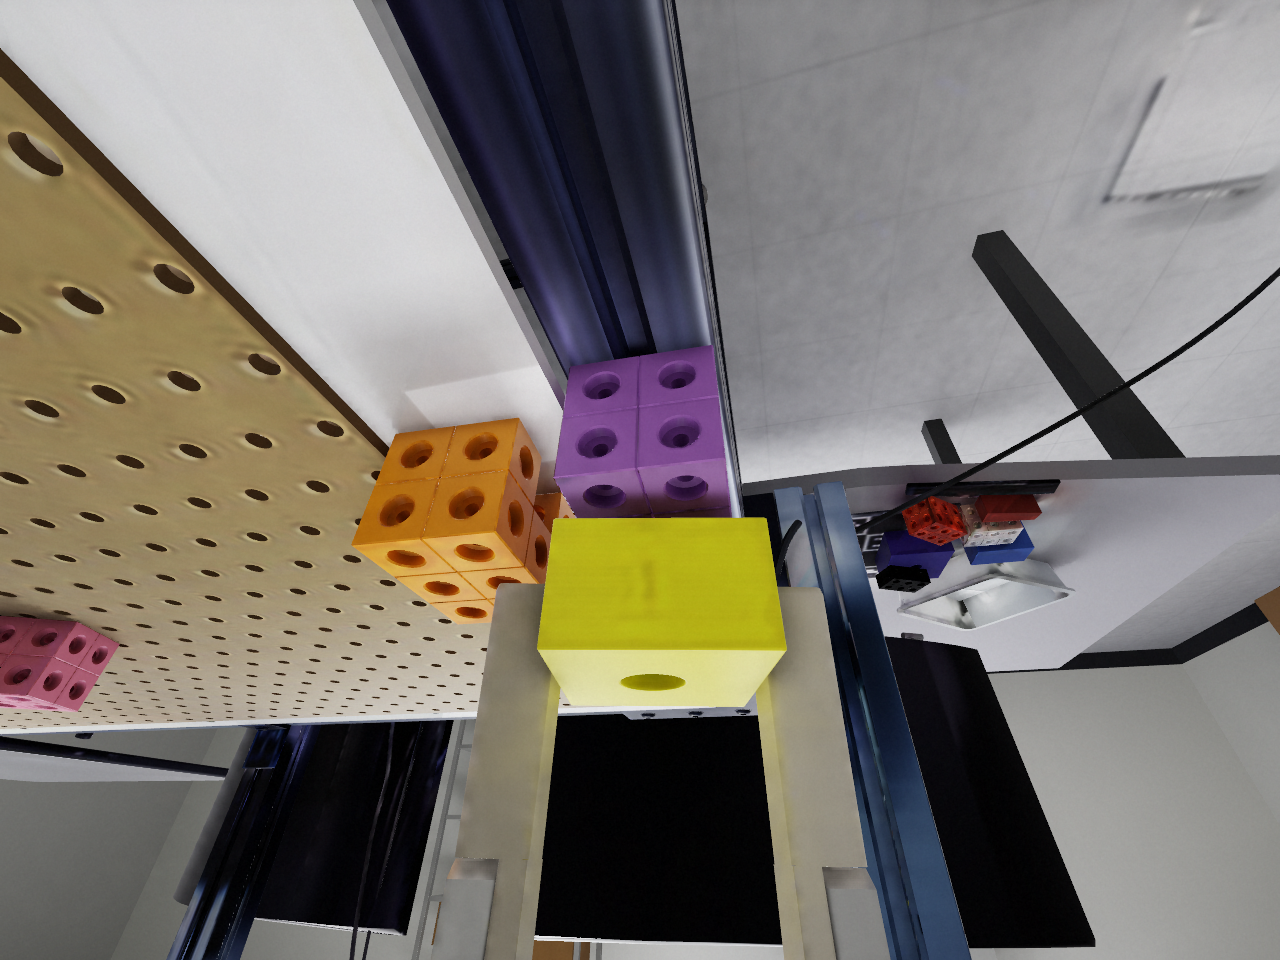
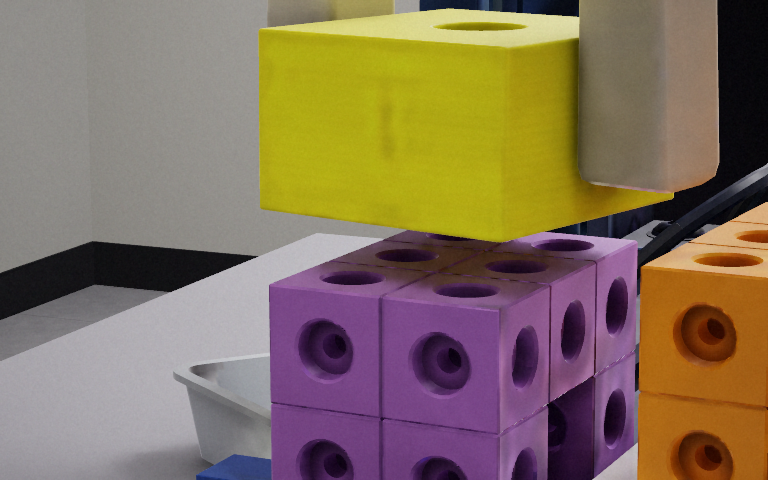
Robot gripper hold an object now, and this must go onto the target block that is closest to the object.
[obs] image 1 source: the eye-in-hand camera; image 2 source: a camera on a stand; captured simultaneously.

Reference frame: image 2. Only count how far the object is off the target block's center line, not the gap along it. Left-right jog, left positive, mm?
1.4 mm

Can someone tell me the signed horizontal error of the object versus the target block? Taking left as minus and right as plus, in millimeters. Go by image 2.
+1.4 mm

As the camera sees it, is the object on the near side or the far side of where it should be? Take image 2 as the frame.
the far side
